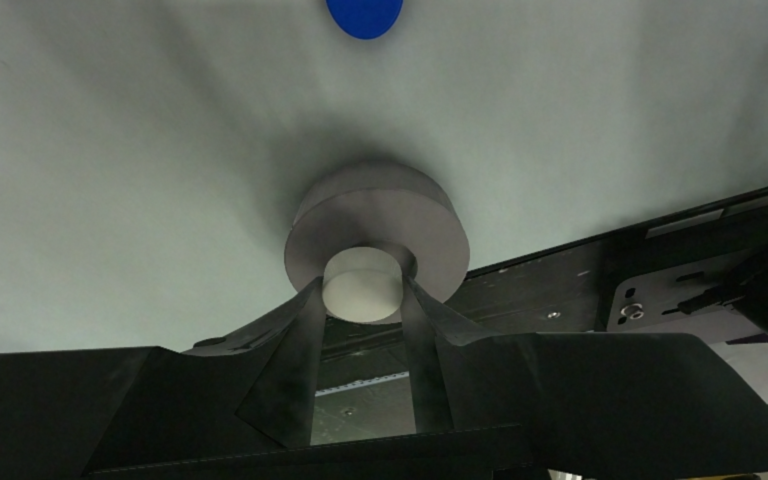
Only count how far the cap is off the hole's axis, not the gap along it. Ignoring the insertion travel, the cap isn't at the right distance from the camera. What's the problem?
It's too close to the camera.

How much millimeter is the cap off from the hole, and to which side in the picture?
8.4 mm to the left

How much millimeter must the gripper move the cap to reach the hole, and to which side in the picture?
8.4 mm to the right
